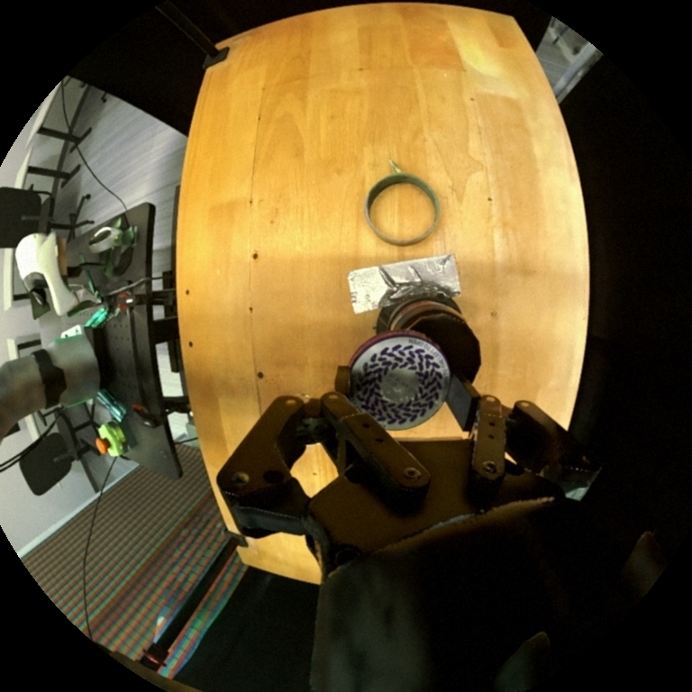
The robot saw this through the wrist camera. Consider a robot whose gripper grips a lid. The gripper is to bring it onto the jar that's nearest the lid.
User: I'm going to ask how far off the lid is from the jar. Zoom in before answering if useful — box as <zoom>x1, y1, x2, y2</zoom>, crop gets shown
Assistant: <zoom>260, 260, 570, 570</zoom>
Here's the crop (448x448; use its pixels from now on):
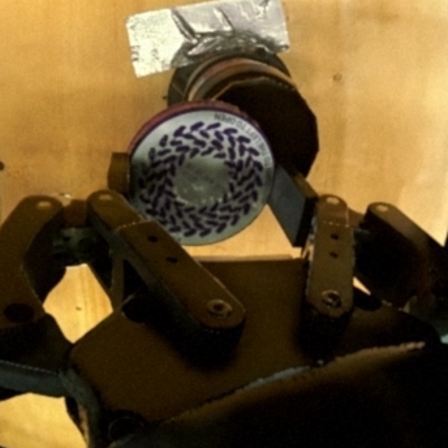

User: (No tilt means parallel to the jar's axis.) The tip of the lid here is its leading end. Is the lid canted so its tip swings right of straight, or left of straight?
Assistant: Left

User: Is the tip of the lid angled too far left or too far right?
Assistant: Too far left

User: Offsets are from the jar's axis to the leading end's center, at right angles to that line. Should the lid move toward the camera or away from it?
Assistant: toward

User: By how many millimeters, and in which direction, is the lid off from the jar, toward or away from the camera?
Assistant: 2.3 mm away from the camera

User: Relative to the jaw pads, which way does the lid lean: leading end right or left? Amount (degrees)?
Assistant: 0°

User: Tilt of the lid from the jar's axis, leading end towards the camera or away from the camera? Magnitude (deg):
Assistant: towards, 9°

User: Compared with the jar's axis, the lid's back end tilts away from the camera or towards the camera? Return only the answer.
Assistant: away
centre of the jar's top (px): [258, 143]
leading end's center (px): [198, 174]
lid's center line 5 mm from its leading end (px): [200, 179]
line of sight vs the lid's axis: 27°
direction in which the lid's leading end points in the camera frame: [0.02, -0.30, 0.95]
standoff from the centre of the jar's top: 13.8 mm
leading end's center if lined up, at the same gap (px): [263, 151]
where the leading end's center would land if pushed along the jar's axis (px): [198, 164]
